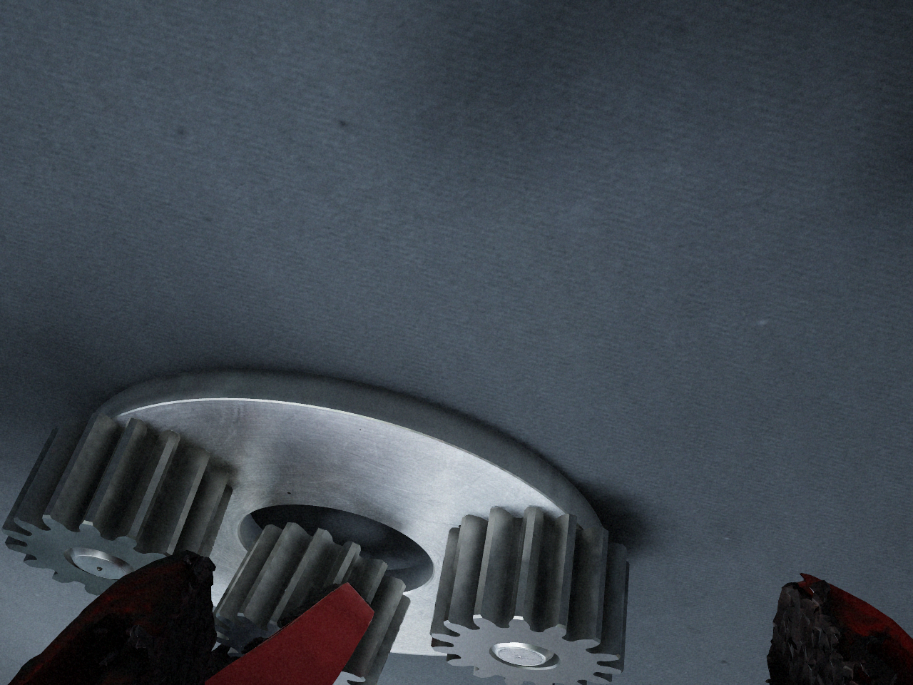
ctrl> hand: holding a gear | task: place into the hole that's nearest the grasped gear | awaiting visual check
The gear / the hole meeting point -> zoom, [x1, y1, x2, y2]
[130, 305, 510, 685]
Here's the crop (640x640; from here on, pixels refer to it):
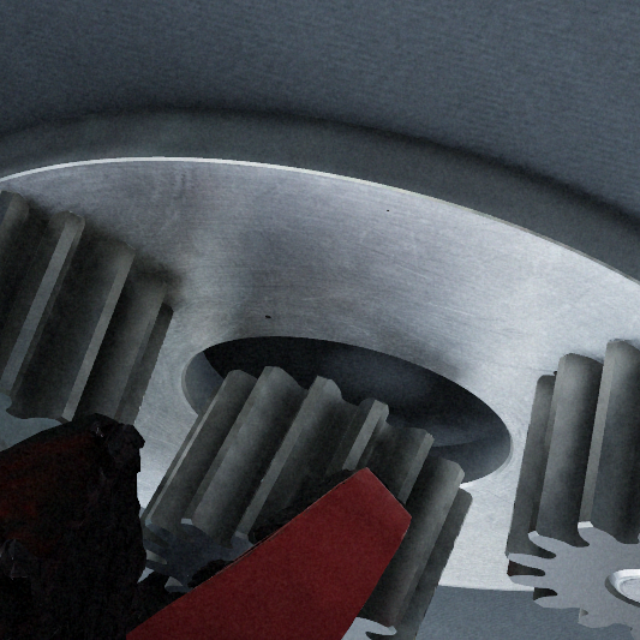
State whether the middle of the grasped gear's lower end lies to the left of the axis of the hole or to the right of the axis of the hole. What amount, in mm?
0 mm
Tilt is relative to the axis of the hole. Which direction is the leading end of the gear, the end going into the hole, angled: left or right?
right
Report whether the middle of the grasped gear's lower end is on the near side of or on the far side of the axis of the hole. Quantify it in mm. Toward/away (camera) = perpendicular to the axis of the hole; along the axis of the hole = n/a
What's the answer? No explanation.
0 mm
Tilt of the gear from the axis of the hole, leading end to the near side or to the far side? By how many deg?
far side, 1°
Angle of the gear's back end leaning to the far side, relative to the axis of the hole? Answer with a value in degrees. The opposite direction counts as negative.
-1
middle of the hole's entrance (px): x=346, y=420
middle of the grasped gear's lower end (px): x=342, y=448
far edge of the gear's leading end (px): x=328, y=499
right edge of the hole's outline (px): x=508, y=460
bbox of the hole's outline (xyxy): [184, 337, 510, 490]
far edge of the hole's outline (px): x=331, y=480
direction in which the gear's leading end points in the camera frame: [0.34, -0.71, 0.62]
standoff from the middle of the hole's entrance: 5 mm
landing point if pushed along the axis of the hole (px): x=350, y=419
